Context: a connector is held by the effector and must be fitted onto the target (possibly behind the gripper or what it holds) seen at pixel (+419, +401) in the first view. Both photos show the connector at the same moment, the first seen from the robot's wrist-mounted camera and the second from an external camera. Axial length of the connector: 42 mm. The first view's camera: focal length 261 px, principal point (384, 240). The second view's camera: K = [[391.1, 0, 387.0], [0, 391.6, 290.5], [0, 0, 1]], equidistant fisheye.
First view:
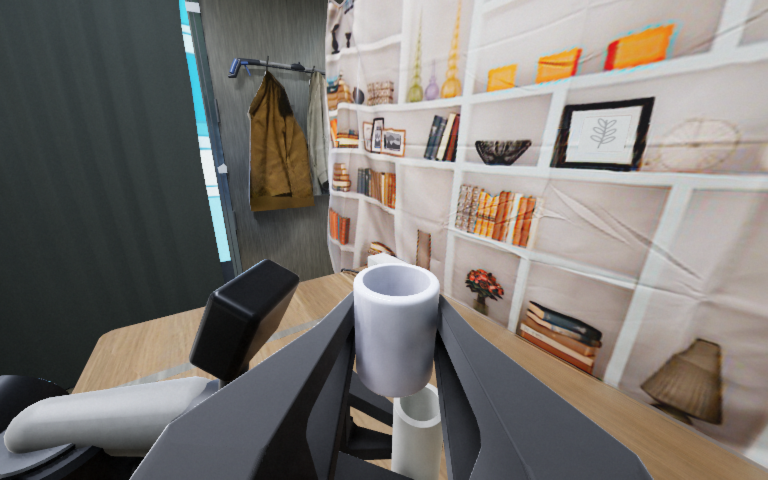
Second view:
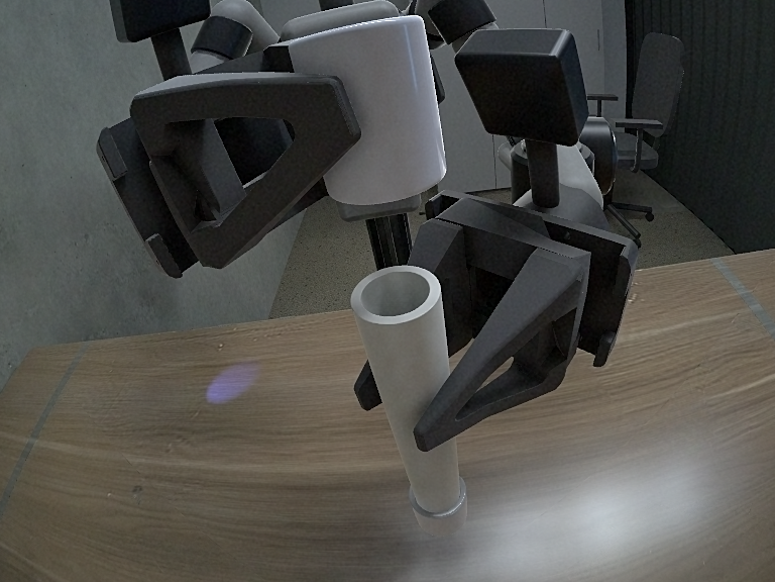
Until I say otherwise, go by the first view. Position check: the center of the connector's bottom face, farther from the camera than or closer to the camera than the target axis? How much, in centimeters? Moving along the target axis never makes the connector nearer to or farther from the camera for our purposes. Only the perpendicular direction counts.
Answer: closer, 0.81 cm
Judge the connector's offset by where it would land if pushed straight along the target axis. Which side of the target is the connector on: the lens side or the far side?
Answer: the lens side
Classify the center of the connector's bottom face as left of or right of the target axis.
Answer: left
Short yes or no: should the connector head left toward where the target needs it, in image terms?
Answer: No
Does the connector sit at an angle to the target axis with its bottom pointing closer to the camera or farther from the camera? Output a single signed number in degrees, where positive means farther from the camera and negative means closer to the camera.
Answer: +1
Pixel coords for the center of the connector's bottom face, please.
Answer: (394, 365)
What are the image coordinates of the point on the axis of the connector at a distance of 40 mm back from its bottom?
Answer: (396, 283)
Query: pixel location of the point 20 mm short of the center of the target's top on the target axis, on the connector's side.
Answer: (422, 369)
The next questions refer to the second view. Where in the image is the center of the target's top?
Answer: (394, 292)
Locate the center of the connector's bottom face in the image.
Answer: (386, 178)
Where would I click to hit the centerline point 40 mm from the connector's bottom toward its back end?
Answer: (355, 35)
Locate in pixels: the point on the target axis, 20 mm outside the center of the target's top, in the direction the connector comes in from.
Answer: (381, 231)
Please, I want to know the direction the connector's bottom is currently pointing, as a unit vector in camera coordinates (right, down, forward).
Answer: [0.19, 0.78, 0.60]
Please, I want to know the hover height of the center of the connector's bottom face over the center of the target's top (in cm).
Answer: 2.80 cm
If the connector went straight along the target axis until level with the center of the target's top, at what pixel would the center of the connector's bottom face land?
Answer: (402, 261)
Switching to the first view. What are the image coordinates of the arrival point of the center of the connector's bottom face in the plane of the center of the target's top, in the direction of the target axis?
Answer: (392, 413)
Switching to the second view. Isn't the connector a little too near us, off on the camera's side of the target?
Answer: No
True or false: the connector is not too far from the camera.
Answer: False
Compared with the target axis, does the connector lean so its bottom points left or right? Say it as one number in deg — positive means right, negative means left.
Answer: +1
